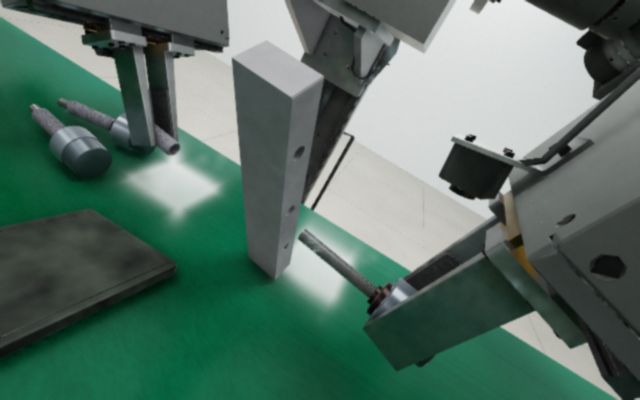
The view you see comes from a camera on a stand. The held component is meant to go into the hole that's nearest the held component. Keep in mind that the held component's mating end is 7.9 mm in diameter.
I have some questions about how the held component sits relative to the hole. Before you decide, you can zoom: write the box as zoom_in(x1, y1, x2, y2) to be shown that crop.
zoom_in(250, 180, 350, 280)
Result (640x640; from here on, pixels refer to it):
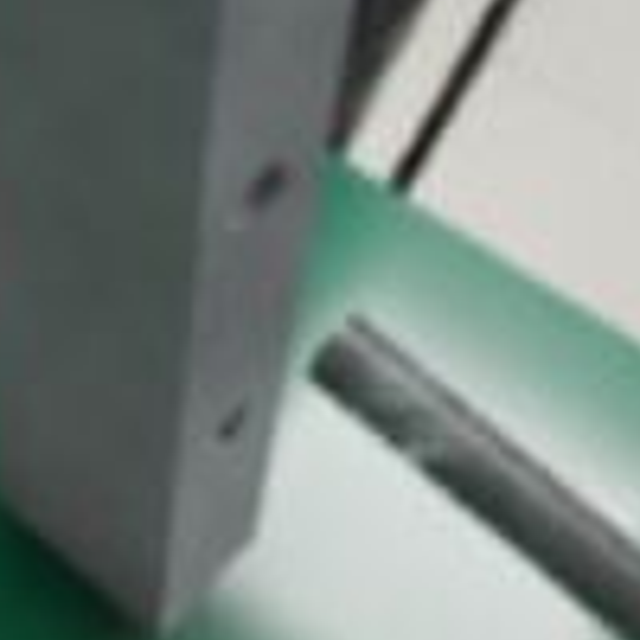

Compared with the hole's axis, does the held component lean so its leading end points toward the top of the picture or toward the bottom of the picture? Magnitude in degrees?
up, 1°

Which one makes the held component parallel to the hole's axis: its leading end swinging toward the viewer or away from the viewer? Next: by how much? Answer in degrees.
toward, 1°

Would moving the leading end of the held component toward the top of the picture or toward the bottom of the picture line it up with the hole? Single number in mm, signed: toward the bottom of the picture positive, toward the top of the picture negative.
-7

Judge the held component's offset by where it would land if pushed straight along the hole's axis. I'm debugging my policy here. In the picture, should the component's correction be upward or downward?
Upward

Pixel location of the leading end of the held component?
(334, 346)

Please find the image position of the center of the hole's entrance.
(261, 194)

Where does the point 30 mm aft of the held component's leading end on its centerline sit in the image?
(586, 555)

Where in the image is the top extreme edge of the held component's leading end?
(361, 312)

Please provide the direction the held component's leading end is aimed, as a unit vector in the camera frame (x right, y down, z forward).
[-0.76, -0.59, 0.27]

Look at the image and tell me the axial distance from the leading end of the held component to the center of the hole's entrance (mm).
15 mm

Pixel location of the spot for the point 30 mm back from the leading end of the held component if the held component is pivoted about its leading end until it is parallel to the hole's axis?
(589, 552)

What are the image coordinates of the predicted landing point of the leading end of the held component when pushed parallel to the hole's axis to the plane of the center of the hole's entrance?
(213, 250)
